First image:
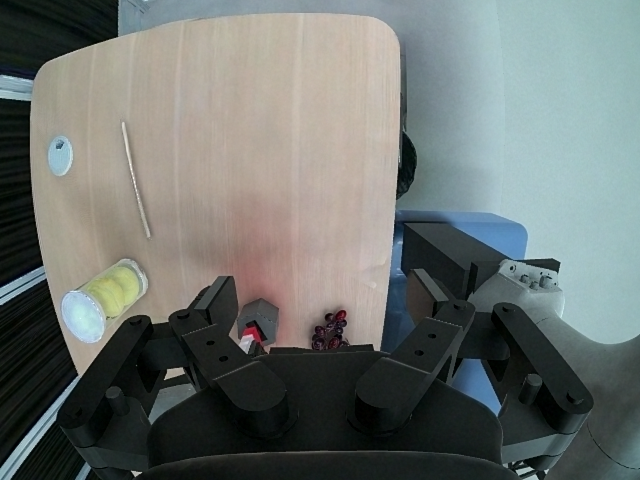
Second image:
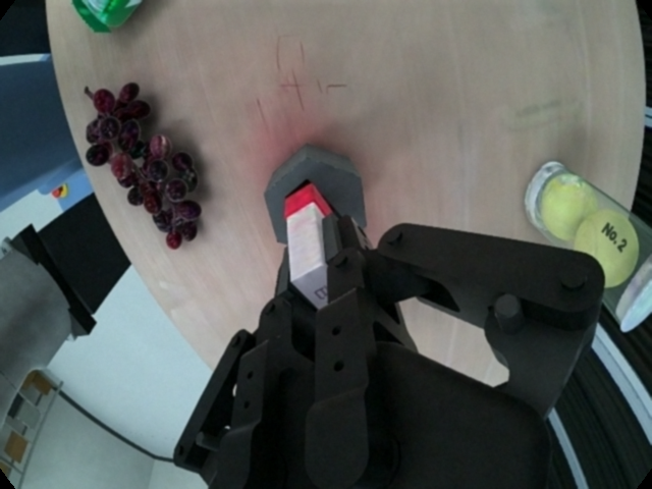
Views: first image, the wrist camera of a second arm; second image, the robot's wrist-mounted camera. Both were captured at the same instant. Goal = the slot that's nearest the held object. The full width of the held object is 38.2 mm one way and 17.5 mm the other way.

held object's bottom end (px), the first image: (254, 338)
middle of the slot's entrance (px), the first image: (256, 331)
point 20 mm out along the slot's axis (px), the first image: (254, 338)
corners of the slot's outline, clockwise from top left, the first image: (244, 323), (255, 319), (268, 339), (257, 343)
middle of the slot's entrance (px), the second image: (316, 210)
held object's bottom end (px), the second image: (317, 216)
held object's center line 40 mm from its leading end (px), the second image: (324, 259)
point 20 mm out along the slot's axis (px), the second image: (317, 225)
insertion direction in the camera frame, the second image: [-0.06, -0.51, 0.86]
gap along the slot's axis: 14.7 mm
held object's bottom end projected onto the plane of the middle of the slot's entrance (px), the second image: (316, 206)
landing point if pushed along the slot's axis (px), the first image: (256, 333)
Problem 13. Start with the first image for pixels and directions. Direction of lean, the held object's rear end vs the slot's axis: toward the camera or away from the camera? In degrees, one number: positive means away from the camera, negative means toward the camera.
-3
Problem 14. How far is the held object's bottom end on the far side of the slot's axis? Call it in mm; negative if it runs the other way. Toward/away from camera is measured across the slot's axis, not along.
2.9
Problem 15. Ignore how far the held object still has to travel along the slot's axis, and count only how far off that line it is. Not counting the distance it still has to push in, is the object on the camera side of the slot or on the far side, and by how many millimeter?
On the far side, 2.9 mm.
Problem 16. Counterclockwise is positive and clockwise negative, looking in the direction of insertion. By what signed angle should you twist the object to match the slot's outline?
+8°
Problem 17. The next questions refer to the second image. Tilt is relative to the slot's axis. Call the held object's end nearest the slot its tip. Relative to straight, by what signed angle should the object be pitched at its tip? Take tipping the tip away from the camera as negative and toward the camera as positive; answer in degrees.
-3°
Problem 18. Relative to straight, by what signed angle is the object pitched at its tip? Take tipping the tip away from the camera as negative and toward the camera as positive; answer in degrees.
+3°
